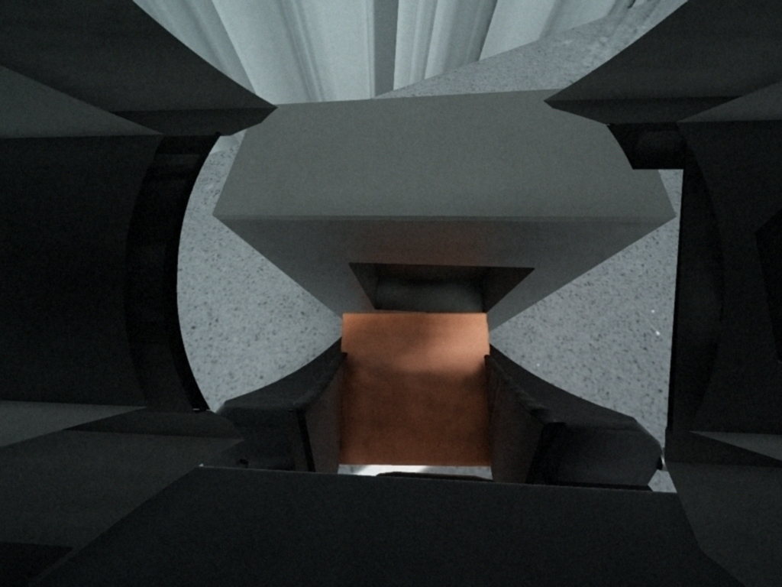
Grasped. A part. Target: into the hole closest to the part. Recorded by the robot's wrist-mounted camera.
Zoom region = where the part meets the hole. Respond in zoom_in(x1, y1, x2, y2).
zoom_in(230, 210, 580, 560)
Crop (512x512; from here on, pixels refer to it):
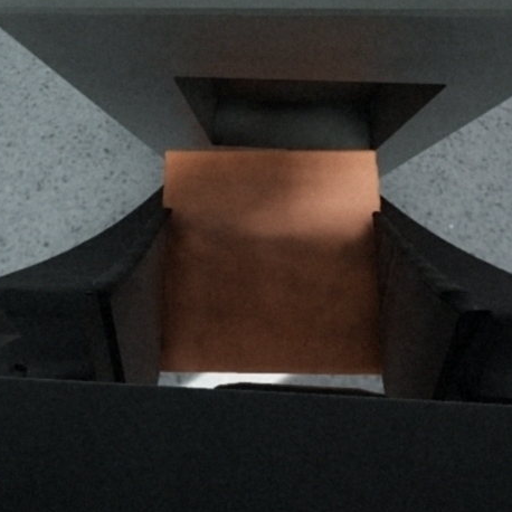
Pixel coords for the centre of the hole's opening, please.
(295, 123)
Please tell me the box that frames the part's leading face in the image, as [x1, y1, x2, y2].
[164, 149, 377, 168]
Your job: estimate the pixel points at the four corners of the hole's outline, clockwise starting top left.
(172, 76), (448, 84), (371, 153), (212, 145)
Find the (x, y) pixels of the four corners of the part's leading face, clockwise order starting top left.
(164, 149), (377, 149), (328, 168), (194, 168)
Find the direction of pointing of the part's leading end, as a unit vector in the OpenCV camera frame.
[0.00, -0.97, 0.22]
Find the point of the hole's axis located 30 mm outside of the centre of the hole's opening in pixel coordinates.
(292, 219)
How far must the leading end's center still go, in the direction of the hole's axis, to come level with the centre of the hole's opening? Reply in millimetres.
8 mm
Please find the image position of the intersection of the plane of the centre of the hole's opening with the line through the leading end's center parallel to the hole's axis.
(265, 141)
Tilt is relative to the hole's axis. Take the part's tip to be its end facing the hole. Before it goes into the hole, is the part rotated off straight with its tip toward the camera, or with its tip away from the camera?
It's rotated with its tip toward the camera.
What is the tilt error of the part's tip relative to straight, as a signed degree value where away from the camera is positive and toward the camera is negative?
-7.0°
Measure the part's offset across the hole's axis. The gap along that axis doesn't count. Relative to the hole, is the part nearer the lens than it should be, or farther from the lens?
Farther
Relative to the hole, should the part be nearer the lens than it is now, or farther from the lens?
Nearer
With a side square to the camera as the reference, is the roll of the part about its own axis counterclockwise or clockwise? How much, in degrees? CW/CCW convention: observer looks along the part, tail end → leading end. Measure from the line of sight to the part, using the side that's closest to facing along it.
3.1 degrees clockwise
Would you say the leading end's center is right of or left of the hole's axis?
left
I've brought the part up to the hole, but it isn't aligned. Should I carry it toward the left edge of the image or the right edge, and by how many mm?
The right edge, 10 mm
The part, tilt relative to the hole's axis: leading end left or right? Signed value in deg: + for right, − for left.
-3.7
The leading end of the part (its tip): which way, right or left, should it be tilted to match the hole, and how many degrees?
Right, 3.7°
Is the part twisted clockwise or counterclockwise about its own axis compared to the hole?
clockwise
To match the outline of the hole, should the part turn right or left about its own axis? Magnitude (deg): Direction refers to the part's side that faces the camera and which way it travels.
4.1 degrees left
